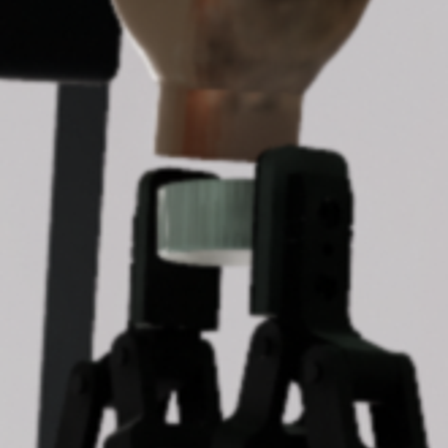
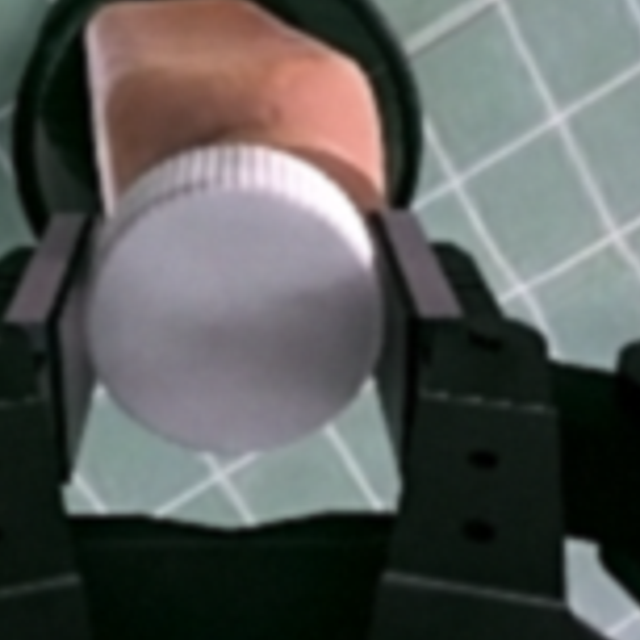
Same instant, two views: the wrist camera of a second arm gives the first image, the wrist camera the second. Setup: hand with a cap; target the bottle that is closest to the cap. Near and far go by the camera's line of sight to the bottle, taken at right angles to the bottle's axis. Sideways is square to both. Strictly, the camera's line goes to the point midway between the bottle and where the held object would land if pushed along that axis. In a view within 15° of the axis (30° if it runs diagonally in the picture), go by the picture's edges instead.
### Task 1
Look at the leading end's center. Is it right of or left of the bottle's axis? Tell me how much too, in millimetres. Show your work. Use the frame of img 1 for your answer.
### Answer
Leading end at (245, 190), bottle at (224, 158)
Gap along the axis ≈ 6.5 mm
Pushed straight on, it lands at (248, 161)
Its miss has a component of 23.8 px right
Scale that way ≈ 4.23 px/mm
Offset = 23.8 / 4.23 = 5.6 mm
=> 5.6 mm right
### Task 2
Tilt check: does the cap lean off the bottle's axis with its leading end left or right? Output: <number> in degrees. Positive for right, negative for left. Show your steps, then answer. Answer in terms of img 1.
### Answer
Leading end at (245, 190)
10 mm back along its center line: (243, 233)
If it were straight, that would be at (241, 233)
The difference has a component of 1.9 px right
At about 4.23 px/mm, that's 1.9 / 4.23 = 0.4 mm
Its tail end leans asin(0.4 / 10) = 2° that way, so its leading end points left
=> -2
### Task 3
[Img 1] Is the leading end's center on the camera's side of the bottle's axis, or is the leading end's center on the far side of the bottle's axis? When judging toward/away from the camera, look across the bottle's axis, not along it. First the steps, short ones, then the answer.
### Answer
Img 1: leading end at (245, 190), bottle at (224, 158)
Img 2: leading end at (233, 276), bottle at (288, 256)
Let g be the gap along the axis, d the offset away from img 1's camera, and s the offset to the right in img 1
s ≈ 5.6 mm
In img 1 it looks 6.7 mm out along the axis: 1.0 g - 0.03 d = 6.7
In img 2 it looks -8.3 mm across the axis (right is positive): 0.99 d - 0.12 s = -8.3
Solving: g = 6.5 mm, d = -7.7 mm
=> Camera's side
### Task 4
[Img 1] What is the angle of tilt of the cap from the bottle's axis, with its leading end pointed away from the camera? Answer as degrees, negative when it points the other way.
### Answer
10
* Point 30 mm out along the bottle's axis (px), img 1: (213, 287)
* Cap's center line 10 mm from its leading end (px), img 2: (233, 307)
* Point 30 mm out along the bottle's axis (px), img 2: (338, 334)
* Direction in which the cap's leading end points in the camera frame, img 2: [0.00, -0.29, 0.96]
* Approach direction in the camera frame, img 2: [-0.16, -0.22, 0.96]
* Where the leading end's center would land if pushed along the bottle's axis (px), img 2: (226, 262)
